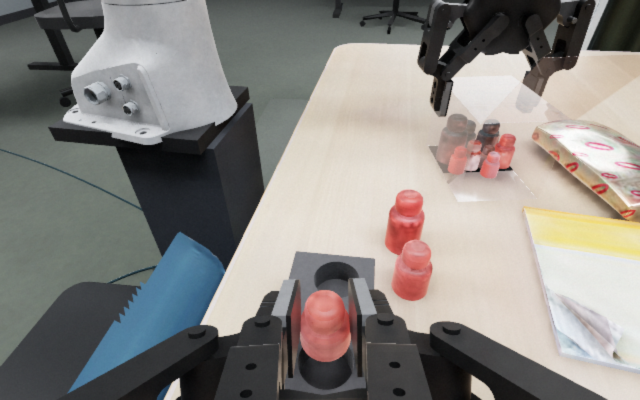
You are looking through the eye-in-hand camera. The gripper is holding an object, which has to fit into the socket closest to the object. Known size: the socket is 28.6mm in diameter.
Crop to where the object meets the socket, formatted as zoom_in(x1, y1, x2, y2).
zoom_in(240, 220, 420, 400)
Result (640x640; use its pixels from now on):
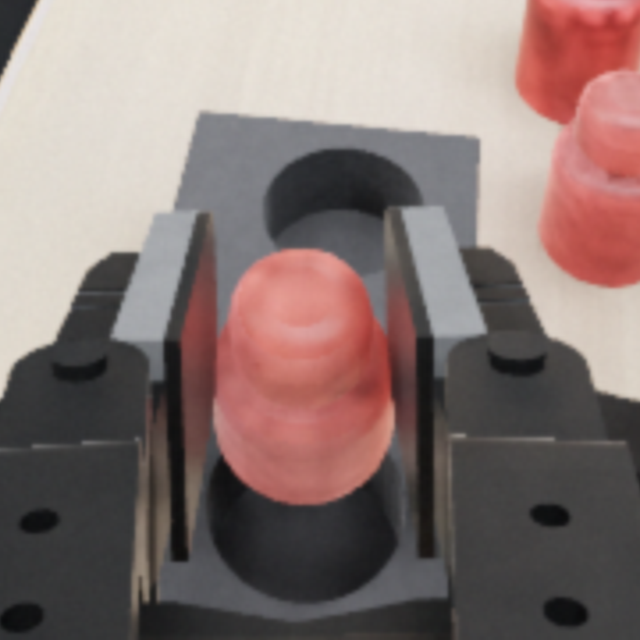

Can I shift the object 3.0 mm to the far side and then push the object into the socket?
No. Swing the object's tail end 5° to the far side, pivoting on its leading end. Then make that move, and slide it straight in.

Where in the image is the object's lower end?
(304, 415)

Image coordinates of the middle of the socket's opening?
(305, 500)

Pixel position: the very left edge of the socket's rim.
(206, 500)

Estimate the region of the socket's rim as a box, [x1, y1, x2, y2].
[206, 409, 404, 603]

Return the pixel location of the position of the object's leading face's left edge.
(214, 416)

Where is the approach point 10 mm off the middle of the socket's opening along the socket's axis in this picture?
(305, 464)

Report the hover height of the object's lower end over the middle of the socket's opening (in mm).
27.4 mm

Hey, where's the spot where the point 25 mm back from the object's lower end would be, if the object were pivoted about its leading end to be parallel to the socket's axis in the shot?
(303, 298)

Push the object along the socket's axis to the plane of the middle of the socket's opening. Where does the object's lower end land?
(304, 521)
